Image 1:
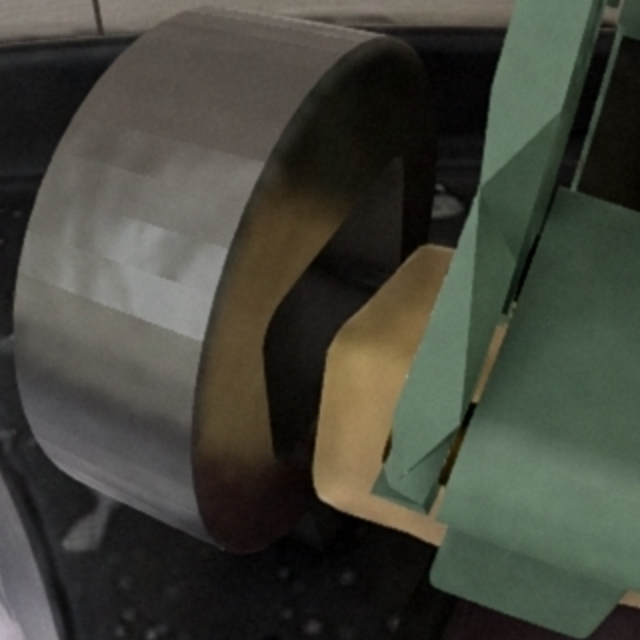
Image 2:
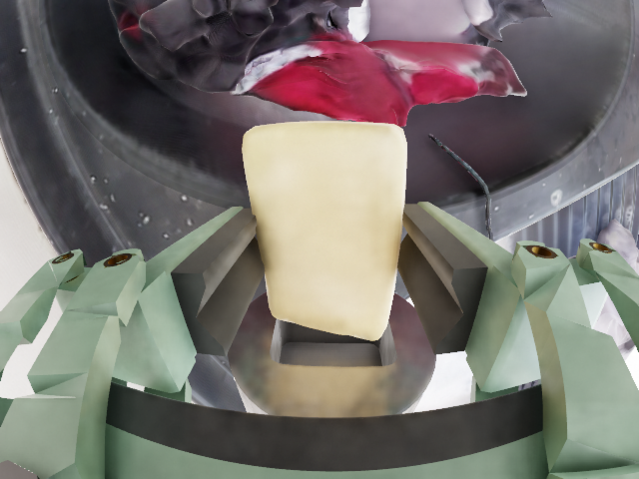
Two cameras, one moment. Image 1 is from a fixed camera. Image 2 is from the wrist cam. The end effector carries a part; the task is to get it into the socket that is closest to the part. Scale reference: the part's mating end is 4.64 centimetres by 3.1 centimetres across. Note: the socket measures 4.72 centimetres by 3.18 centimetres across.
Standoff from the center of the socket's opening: 4 mm
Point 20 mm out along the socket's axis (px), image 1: [465, 343]
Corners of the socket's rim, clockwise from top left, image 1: [405, 142], [399, 288], [275, 477], [259, 327]

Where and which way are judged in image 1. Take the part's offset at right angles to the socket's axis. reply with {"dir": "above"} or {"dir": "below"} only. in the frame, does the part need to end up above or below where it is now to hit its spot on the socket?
{"dir": "above"}
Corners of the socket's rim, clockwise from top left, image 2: [279, 306], [386, 308], [399, 365], [266, 363]
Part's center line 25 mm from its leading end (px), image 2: [333, 258]

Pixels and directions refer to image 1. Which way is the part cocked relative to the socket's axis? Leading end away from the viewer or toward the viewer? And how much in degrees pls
2.2° toward

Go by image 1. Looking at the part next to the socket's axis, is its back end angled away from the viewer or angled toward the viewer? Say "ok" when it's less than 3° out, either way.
ok
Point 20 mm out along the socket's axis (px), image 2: [335, 295]
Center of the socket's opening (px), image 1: [342, 304]
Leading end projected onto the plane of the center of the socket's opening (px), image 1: [343, 349]
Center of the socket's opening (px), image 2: [333, 334]
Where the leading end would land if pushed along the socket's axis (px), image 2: [333, 317]

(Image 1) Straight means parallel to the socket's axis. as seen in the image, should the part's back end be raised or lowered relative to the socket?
it should be lowered.

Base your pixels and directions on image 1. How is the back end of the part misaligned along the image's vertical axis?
Tilted up
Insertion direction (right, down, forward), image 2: [-0.01, 0.89, 0.45]
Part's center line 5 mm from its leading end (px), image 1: [394, 366]
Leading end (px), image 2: [333, 310]
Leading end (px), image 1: [365, 357]

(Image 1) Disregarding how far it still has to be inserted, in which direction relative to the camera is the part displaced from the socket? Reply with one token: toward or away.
away

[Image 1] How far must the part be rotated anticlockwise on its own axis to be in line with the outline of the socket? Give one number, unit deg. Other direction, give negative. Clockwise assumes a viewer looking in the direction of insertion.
18.6

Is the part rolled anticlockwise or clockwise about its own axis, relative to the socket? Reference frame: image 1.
Clockwise
